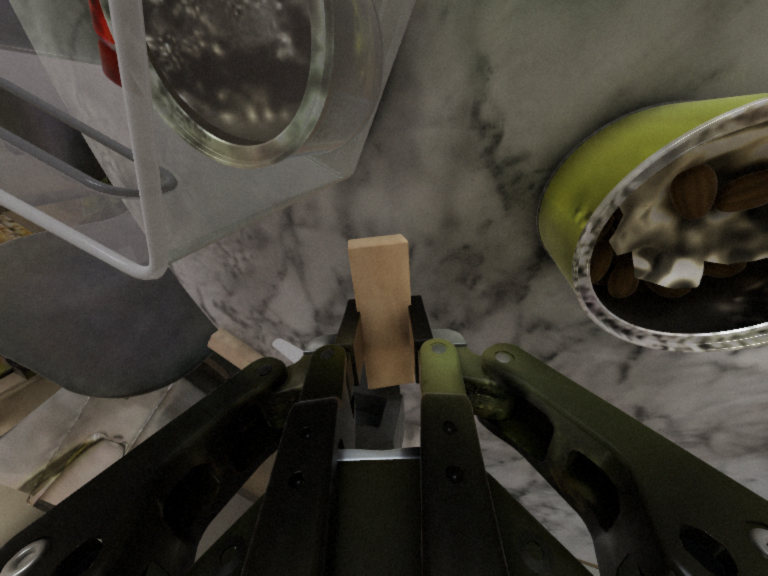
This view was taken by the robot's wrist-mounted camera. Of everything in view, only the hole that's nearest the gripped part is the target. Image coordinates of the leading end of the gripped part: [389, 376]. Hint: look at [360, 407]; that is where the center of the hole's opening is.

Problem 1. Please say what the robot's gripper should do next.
Tilt the gripped part's tail end 6 degrees toward the viewer, pivoting on its leading end. Twist it 23 degrees clockwise, as seen from its tail end. Move the gripped part 19.0 mm to the left and 2.8 mm toward the viewer. Then push it straight in.
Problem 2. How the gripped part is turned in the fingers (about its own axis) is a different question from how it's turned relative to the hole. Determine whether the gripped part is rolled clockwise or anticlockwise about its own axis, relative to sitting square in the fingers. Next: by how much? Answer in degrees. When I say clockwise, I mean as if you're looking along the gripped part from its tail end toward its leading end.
Anticlockwise, 8 degrees
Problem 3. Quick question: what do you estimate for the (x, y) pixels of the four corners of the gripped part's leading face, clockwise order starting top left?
[366, 370], [408, 363], [415, 382], [368, 390]
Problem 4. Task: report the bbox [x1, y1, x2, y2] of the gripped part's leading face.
[366, 363, 415, 390]
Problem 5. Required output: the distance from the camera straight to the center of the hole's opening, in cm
15.9 cm
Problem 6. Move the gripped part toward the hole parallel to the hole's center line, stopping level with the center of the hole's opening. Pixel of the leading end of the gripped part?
[392, 396]
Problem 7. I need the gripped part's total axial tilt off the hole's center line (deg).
6 degrees
